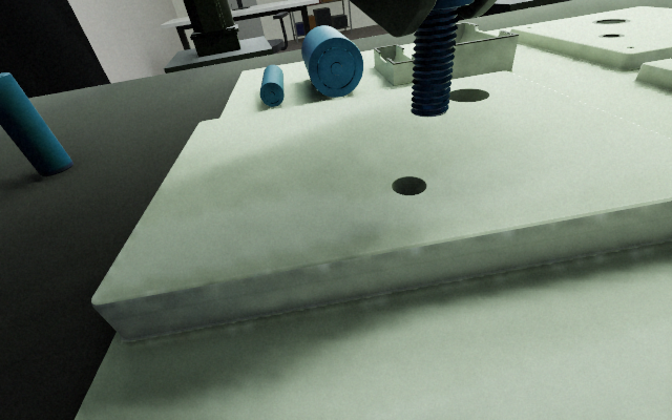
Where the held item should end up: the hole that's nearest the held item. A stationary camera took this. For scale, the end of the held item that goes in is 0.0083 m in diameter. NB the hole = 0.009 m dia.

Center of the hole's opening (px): [408, 185]
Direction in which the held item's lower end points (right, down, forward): [0.10, 0.80, 0.59]
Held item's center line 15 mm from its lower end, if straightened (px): [433, 37]

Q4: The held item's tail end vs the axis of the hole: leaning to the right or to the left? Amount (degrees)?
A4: Right, 1 degree
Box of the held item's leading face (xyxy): [410, 104, 448, 117]
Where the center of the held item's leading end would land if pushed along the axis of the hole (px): [425, 185]
